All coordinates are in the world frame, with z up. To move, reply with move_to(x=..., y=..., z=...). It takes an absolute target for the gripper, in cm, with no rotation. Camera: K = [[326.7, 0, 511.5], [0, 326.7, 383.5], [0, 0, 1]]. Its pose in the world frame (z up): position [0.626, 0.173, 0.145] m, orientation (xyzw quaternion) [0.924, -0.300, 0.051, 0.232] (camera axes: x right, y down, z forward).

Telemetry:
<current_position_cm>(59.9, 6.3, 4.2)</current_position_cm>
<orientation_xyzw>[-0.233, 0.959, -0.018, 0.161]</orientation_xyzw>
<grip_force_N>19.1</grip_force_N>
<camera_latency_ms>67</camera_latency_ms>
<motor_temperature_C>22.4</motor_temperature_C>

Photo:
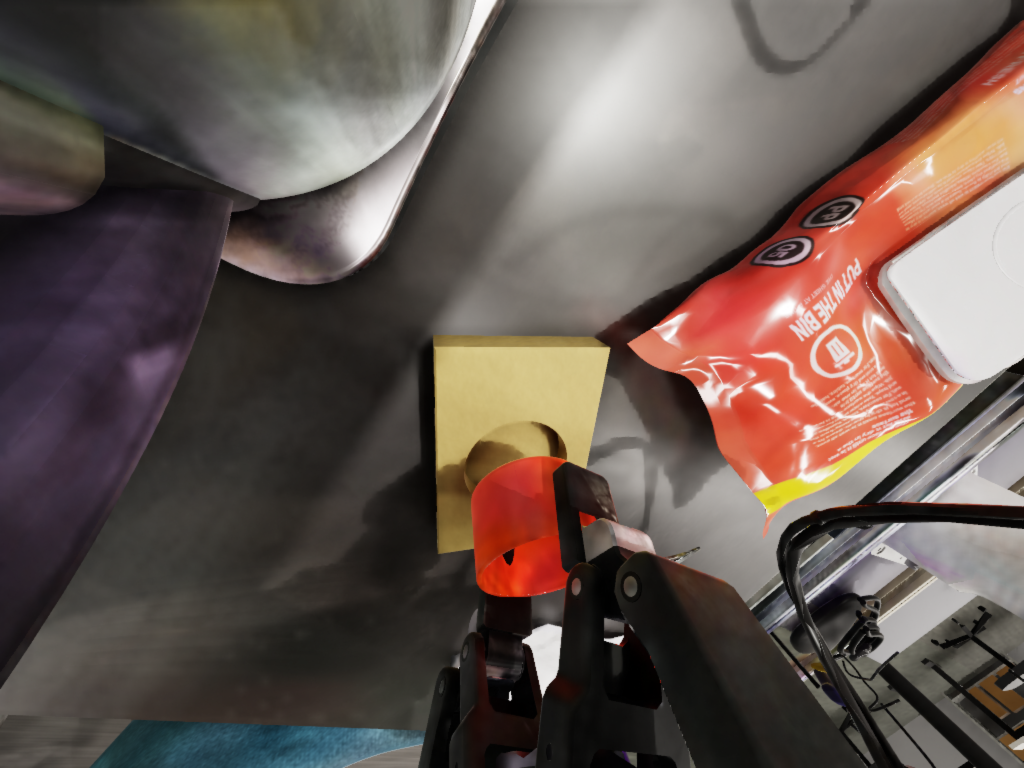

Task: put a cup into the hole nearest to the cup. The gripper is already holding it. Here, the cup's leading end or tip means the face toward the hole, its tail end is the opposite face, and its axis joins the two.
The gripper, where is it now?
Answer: (59.9, 6.3, 4.2)
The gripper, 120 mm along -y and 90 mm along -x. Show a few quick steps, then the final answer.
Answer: Now at (59.9, 6.3, 4.2)
Move by (-9.0, -12.0, 0.0)
x: 59.9 - 9.0 = 50.9
y: 6.3 - 12.0 = -5.7
z: 4.2 + 0.0 = 4.2
So: move_to(x=50.9, y=-5.7, z=4.2)
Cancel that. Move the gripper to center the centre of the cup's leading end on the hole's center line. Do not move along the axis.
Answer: move_to(x=59.9, y=6.3, z=4.2)
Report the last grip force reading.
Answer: 19.1 N
